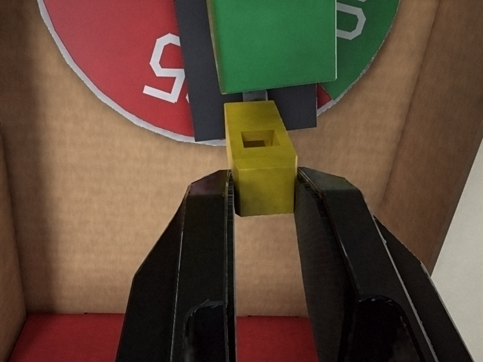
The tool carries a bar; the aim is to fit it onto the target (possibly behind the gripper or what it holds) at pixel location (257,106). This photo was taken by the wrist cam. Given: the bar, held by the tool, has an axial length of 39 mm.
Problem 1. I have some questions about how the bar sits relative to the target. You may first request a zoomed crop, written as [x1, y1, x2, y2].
[200, 80, 320, 200]
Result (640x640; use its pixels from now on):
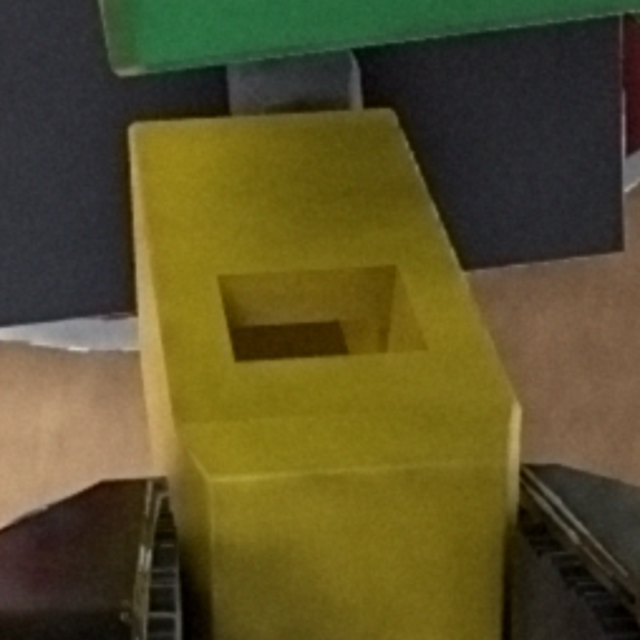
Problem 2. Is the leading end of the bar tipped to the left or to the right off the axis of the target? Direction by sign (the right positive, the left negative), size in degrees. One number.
1
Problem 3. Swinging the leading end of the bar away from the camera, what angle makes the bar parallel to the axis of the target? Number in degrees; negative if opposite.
1
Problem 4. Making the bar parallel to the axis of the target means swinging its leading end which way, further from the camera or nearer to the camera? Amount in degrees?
Further, 1°
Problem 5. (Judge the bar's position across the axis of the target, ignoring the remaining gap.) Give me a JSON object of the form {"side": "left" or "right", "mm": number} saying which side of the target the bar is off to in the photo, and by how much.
{"side": "left", "mm": 3.8}
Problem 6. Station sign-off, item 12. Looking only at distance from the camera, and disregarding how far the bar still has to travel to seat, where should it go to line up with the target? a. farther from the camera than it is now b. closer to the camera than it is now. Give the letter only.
b
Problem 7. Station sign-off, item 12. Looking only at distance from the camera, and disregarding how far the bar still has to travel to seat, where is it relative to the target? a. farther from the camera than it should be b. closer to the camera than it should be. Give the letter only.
a
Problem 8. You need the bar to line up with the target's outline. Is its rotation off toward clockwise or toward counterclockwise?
It's off toward clockwise.
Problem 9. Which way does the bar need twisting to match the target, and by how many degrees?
Counterclockwise, 3°
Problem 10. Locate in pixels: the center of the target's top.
[308, 140]
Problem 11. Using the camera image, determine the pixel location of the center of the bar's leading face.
[264, 237]
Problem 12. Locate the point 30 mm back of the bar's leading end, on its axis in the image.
[332, 499]
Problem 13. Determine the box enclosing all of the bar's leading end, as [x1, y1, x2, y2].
[128, 105, 394, 363]
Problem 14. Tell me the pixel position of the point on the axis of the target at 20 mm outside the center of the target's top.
[360, 282]
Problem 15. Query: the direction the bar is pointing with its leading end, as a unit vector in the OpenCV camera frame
[-0.08, -0.48, 0.87]
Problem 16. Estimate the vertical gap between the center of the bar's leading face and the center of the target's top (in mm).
2.2 mm
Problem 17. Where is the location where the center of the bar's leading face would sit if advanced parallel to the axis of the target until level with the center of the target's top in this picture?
[260, 223]
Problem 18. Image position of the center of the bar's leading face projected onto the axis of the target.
[313, 154]
